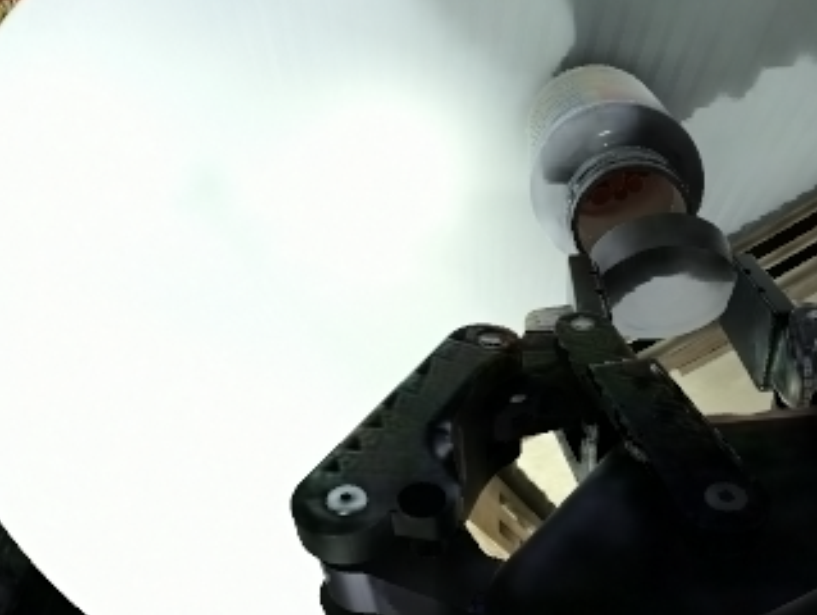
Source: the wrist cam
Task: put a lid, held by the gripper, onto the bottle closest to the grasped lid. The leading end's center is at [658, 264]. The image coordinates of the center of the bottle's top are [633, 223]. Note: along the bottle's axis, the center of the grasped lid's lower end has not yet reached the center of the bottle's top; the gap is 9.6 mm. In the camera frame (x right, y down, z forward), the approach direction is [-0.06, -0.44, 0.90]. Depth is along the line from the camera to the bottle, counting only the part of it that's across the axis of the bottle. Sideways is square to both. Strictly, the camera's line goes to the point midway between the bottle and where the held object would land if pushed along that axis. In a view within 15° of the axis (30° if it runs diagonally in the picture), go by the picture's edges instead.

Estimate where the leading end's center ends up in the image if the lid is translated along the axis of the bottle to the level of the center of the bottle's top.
[651, 248]
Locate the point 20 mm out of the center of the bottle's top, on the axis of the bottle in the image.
[647, 256]
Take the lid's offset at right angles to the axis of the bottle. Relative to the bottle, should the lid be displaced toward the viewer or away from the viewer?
Toward the viewer
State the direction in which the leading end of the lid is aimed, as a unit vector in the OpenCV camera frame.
[-0.04, -0.72, 0.69]
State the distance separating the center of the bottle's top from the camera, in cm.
17.6 cm
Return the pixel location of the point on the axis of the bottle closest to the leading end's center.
[639, 238]
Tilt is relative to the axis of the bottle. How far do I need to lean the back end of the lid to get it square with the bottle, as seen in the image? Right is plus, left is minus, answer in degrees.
8.9°
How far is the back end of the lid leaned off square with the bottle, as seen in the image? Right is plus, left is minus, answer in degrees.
-8.9°
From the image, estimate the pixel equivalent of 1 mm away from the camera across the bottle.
3.2
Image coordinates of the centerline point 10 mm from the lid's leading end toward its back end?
[664, 293]
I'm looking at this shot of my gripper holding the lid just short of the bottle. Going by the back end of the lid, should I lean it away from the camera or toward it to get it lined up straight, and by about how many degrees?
Toward the camera, 18.2°
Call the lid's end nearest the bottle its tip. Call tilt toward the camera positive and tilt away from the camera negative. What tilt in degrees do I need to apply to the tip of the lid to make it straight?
-18.2°
